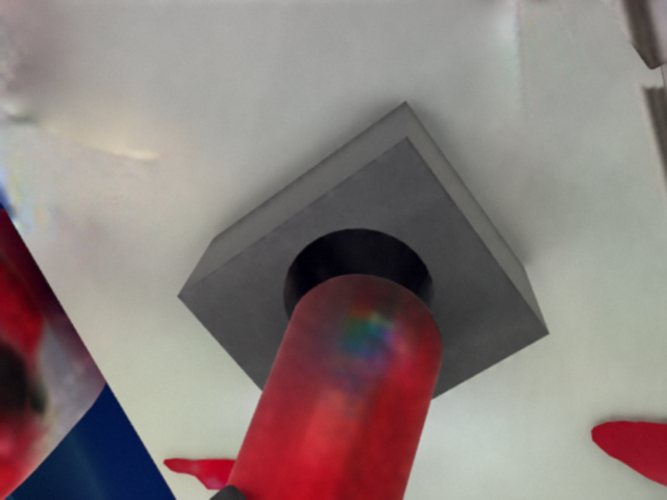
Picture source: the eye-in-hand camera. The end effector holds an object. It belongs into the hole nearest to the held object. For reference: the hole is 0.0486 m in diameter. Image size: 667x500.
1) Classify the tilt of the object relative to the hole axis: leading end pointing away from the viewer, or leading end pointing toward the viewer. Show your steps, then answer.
If it were straight, the object would be seen about 30° from end-on
It's seen about 40° from end-on
Its tail end leans 40 - 30 = 10° away from the viewer, so its leading end points toward the viewer
Answer: Toward
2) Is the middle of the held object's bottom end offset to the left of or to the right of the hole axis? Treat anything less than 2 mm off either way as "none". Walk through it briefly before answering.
Leading end at [367, 334], hole at [358, 299]
Gap along the axis ≈ 14.0 mm
Pushed straight in, it lands at [369, 313]
Its miss has a component of 12.3 px to the right
Scale that way ≈ 3.1 px/mm
Offset = 12.3 / 3.1 = 4.0 mm
Answer: Right
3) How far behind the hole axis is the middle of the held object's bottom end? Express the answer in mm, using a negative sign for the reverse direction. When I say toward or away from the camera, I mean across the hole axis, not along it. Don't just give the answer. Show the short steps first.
Leading end at [367, 334], hole at [358, 299]
Gap along the axis ≈ 14.0 mm
Pushed straight in, it lands at [369, 313]
Its miss has a component of 13.2 px away from the viewer
Scale that way ≈ 2.76 px/mm
Offset = 13.2 / 2.76 = 4.8 mm
Answer: 4.8
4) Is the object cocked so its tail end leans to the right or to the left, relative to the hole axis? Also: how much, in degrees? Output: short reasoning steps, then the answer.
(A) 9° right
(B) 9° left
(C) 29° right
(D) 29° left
Leading end at [367, 334]
50 mm back along its center line: [326, 456]
If it were straight, that would be at [359, 436]
The difference has a component of 30.9 px to the left
At about 4.05 px/mm, that's 30.9 / 4.05 = 7.6 mm
Its tail end leans asin(7.6 / 50) = 9° that way, so its leading end points to the right
Answer: B
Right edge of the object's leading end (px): [441, 349]
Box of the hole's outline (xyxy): [283, 228, 434, 364]
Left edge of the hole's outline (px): [283, 291]
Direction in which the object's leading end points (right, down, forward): [0.24, -0.52, 0.82]
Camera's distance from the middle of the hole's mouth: 23.6 cm
